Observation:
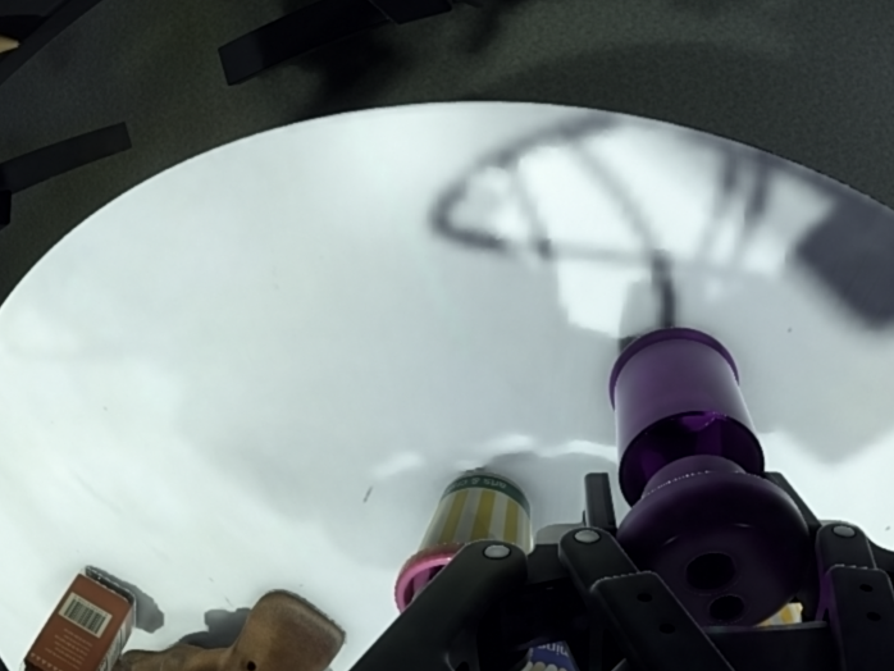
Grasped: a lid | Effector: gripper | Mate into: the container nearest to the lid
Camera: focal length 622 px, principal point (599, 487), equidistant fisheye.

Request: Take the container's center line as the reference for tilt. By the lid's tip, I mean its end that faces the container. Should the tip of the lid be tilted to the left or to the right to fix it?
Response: The tip should be tilted to the right.

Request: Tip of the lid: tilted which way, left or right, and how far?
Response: 1.6° to the left

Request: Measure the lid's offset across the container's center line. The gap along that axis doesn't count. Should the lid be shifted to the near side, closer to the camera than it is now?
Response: No

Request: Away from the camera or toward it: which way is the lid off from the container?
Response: toward

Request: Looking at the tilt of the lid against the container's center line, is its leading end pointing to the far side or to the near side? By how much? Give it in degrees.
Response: far side, 0.5°

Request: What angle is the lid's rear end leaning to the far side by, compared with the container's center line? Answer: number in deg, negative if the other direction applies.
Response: -0.5

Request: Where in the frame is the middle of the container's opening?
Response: (692, 474)

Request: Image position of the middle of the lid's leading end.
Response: (697, 502)

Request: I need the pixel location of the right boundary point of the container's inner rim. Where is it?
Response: (760, 461)

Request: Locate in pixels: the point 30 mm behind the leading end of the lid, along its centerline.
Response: (717, 587)

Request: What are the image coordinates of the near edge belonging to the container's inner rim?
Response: (680, 417)

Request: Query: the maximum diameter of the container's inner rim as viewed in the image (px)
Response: 138 px

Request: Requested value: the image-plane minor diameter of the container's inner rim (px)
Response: 109 px

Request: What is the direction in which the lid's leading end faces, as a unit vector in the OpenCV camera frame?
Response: [-0.03, -0.60, 0.80]

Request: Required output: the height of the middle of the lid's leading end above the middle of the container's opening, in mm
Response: 20 mm

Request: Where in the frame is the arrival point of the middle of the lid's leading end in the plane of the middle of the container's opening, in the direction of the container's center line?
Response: (688, 456)

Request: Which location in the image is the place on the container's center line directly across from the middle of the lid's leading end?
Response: (701, 521)

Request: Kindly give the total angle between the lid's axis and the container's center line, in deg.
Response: 1.6°
